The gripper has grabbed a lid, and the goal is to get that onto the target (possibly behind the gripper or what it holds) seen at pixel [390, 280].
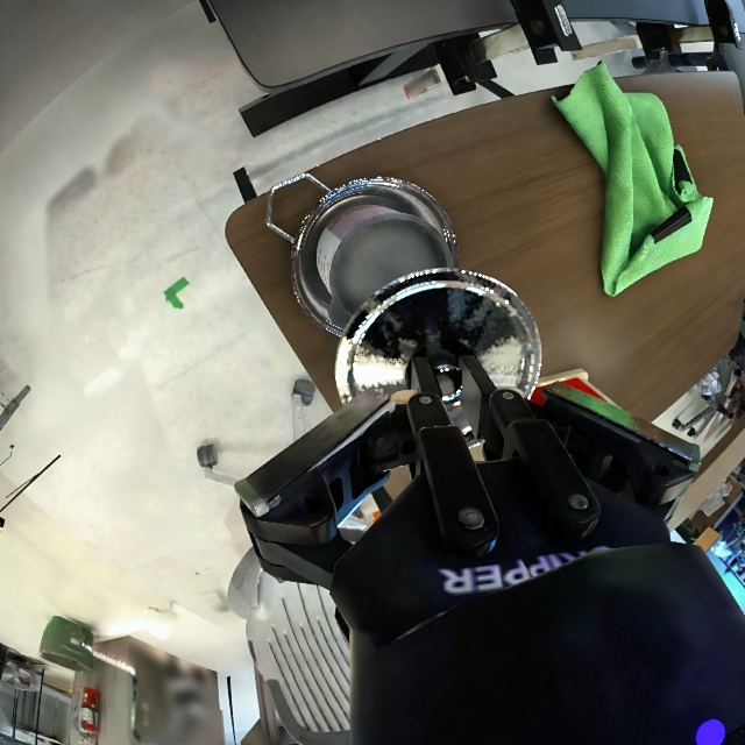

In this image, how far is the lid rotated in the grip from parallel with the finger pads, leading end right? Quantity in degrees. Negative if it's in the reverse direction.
0

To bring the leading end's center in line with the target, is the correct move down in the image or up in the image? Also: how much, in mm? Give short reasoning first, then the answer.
Leading end at (441, 370), target at (390, 280)
Gap along the axis ≈ 36.4 mm
Pushed straight on, it lands at (414, 338)
Its miss has a component of 60.6 px down in the image
Scale that way ≈ 1.79 px/mm
Offset = 60.6 / 1.79 = 33.9 mm
So: 33.9 mm up

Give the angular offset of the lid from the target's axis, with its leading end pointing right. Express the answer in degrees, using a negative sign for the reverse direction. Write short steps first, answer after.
Leading end at (441, 370)
10 mm back along its center line: (444, 381)
If it were straight, that would be at (450, 381)
The difference has a component of 5.0 px left
At about 2.04 px/mm, that's 5.0 / 2.04 = 2.5 mm
Its back end leans asin(2.5 / 10) = 14° that way, so its leading end points right
So: 14

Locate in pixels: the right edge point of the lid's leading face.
(525, 370)

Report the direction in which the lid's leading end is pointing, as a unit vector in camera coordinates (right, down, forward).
[-0.01, -0.48, 0.88]

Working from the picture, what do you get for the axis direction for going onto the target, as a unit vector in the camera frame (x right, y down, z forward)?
[-0.25, -0.48, 0.84]
